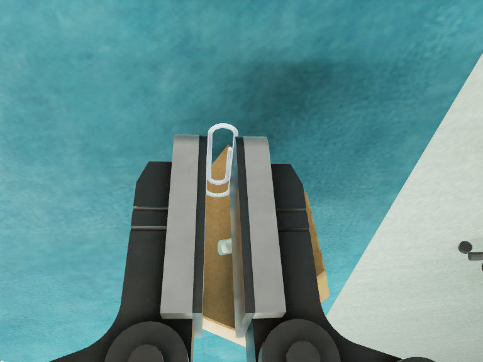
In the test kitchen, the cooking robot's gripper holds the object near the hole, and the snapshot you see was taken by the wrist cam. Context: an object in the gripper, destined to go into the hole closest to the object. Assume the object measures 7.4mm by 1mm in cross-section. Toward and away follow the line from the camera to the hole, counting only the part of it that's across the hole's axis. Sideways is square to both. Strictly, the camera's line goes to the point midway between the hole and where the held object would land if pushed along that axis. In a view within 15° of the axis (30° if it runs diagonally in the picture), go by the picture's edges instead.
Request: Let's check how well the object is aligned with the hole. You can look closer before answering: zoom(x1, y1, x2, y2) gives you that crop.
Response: zoom(120, 100, 320, 300)
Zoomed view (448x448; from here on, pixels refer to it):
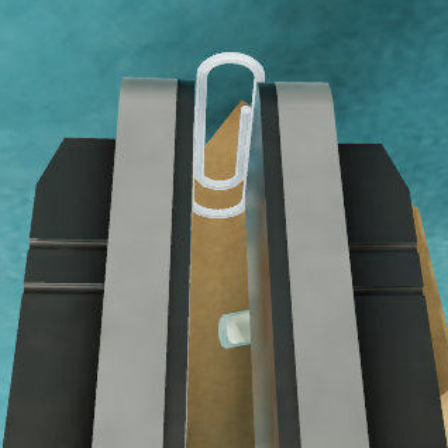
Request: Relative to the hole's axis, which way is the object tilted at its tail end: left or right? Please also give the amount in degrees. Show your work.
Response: Leading end at (216, 216)
20 mm back along its center line: (223, 108)
If it were straight, that would be at (161, 105)
The difference has a component of 53.5 px right
At about 10.2 px/mm, that's 53.5 / 10.2 = 5.2 mm
Its tail end leans asin(5.2 / 20) = 15° that way, so its leading end points left
Final answer: Right, 15 deg
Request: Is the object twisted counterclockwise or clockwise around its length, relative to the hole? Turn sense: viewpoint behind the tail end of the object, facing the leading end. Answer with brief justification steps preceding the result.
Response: Across its leading end, its midline runs from (191, 215) to (242, 216)
Matched to the hole, that would run from (191, 217) to (242, 215)
So it's rolled about 5° clockwise
Final answer: Clockwise
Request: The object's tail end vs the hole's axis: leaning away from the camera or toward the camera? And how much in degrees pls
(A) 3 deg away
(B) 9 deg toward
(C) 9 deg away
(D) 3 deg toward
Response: B
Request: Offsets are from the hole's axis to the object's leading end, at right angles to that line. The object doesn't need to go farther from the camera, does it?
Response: No, it doesn't.
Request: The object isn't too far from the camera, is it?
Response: Yes, it is.
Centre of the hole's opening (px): (264, 323)
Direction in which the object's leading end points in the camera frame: [-0.08, 0.56, 0.83]
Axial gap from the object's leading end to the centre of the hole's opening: 23.5 mm
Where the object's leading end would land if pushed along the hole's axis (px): (263, 310)
